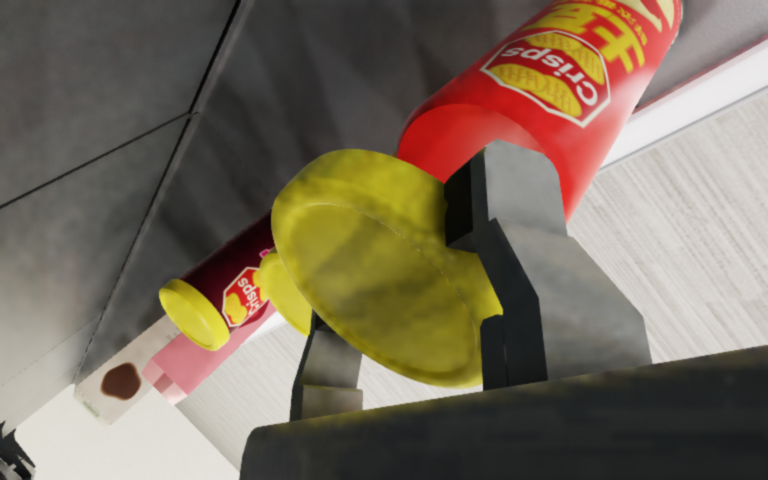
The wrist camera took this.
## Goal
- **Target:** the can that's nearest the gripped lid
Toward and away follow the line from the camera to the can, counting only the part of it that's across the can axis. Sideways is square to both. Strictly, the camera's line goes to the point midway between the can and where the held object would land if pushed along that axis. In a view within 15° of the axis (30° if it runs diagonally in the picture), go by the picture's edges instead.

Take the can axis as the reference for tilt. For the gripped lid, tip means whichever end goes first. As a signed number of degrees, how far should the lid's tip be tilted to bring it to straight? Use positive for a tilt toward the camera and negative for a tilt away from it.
-5°
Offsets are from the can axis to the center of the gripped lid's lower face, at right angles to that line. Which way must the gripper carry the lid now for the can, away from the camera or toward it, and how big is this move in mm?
Away from the camera, 7.3 mm.
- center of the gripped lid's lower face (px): (399,265)
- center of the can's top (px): (471,188)
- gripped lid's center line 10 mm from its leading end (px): (378,289)
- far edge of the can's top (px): (431,233)
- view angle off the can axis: 41°
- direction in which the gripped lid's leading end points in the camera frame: [0.56, -0.61, 0.55]
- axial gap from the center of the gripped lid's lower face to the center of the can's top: 51.6 mm
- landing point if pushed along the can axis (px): (480,173)
